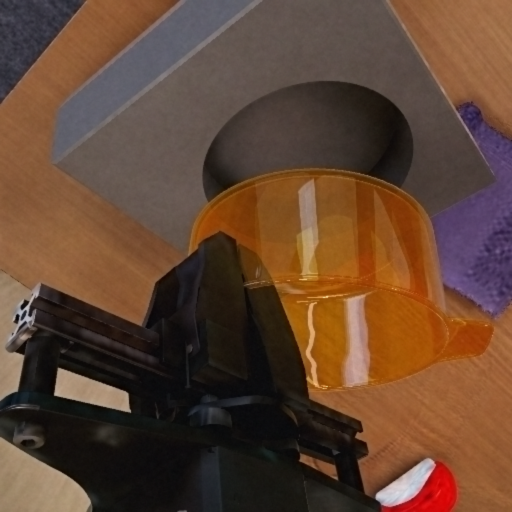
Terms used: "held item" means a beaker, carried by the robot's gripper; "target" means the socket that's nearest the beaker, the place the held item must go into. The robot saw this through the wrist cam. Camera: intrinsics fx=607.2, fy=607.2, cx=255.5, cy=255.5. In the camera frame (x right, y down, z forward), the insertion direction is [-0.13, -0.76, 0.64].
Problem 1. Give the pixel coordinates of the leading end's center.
[310, 240]
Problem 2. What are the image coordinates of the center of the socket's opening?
[308, 172]
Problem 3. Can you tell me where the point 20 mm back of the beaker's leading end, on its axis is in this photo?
[311, 292]
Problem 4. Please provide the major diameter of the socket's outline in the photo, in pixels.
216 px
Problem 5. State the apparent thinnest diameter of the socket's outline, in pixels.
155 px
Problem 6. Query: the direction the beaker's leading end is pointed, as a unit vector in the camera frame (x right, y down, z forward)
[0.04, -0.85, 0.52]
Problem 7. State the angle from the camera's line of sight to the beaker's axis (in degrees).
57°
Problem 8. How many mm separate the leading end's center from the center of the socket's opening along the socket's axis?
40.1 mm
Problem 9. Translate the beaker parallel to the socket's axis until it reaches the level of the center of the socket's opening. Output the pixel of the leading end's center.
[290, 162]
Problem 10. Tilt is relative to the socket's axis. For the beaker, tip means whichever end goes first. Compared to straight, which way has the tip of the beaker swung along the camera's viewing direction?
Toward the camera
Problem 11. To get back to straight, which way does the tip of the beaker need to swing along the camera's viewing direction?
Away from the camera
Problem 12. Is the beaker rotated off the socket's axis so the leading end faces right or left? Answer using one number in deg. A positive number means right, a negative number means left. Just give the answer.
11
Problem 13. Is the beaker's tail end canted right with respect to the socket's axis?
No
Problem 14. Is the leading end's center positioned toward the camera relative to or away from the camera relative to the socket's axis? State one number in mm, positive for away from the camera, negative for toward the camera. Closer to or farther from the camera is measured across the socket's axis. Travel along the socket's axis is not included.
-7.5
